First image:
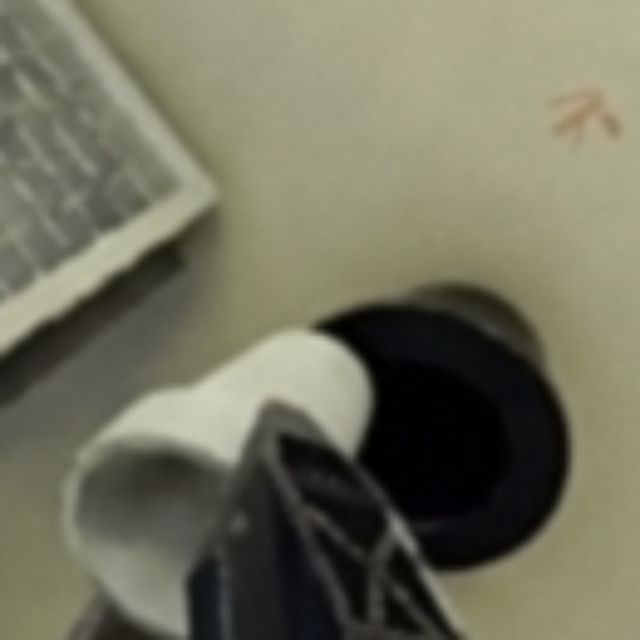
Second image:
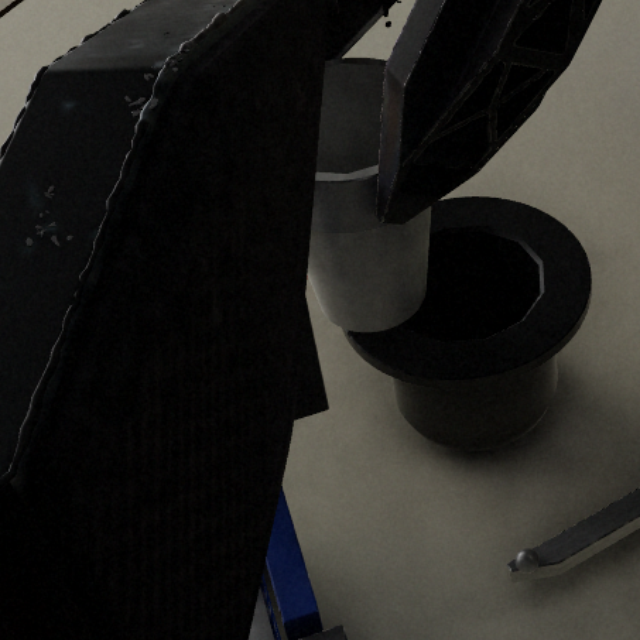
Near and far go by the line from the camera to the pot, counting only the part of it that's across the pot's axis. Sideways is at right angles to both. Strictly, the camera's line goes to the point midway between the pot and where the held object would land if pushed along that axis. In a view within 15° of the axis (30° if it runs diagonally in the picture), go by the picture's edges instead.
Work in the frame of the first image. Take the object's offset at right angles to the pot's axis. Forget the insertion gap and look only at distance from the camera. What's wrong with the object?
Too close to the camera.
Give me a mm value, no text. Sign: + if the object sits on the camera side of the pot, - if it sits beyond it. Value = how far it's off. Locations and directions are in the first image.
3.8
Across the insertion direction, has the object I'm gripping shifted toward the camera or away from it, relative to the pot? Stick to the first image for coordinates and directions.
It has shifted toward the camera.
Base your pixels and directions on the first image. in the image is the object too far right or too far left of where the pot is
too far left
